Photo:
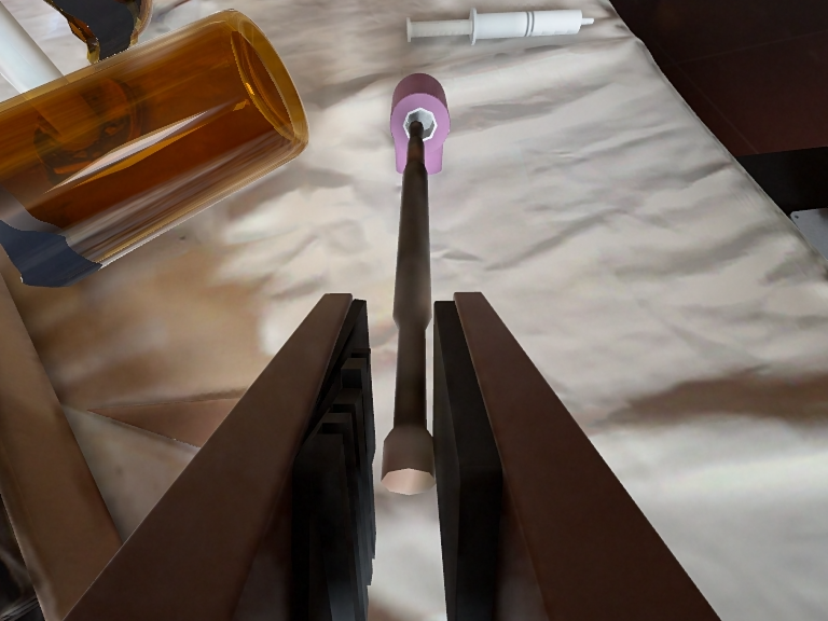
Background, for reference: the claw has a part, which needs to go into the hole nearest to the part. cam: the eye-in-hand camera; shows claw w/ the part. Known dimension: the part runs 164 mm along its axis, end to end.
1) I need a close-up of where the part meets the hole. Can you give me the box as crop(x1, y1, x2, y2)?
crop(360, 70, 470, 180)
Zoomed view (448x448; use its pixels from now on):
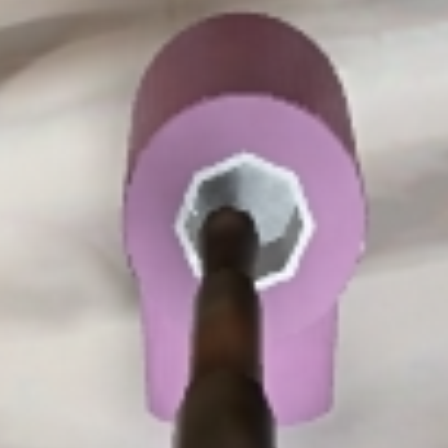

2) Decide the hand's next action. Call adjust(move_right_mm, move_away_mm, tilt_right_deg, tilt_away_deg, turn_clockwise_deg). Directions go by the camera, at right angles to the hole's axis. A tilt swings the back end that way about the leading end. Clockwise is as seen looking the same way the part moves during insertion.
adjust(1.8, 0.1, 1, 1, 0)

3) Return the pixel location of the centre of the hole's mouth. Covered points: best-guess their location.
(244, 226)

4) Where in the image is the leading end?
(228, 234)

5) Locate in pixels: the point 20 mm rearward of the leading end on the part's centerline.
(227, 302)

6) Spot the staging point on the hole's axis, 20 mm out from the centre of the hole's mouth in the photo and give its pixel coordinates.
(247, 297)

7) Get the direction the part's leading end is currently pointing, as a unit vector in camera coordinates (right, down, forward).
[0.01, -0.67, 0.74]

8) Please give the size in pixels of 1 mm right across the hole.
9.0

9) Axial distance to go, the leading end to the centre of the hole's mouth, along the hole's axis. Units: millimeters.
3 mm

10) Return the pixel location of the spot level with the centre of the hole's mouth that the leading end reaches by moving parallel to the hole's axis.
(228, 225)

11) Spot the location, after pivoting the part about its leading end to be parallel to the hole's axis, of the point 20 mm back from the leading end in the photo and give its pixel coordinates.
(230, 307)

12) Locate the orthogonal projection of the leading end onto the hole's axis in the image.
(244, 234)
